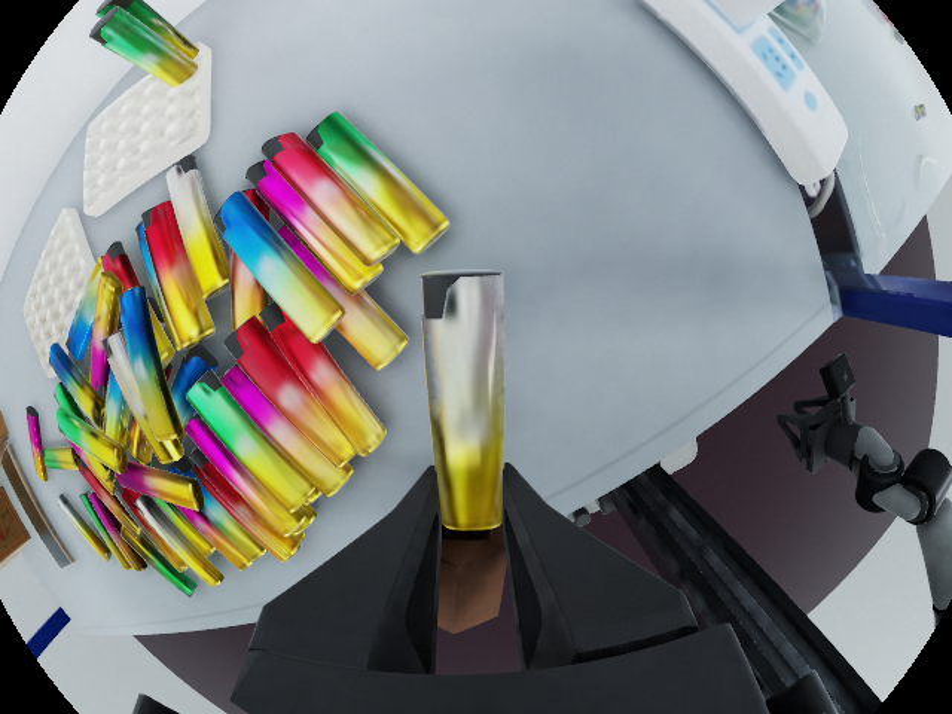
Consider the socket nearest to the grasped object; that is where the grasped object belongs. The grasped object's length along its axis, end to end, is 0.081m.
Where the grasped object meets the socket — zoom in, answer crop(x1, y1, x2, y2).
crop(330, 280, 640, 590)
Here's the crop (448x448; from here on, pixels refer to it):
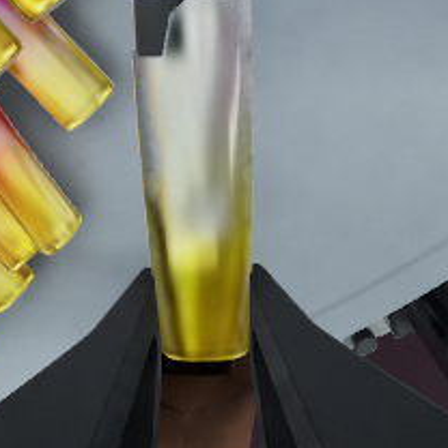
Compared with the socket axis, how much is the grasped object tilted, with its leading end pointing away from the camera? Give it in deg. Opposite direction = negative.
8
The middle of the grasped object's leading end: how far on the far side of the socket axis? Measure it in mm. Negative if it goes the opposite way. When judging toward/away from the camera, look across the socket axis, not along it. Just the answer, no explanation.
0.4
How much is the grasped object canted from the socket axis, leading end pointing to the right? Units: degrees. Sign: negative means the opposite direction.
5
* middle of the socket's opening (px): (185, 359)
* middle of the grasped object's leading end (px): (205, 348)
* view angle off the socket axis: 52°
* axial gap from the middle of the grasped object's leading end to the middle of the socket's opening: 3.3 mm
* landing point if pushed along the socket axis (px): (205, 359)
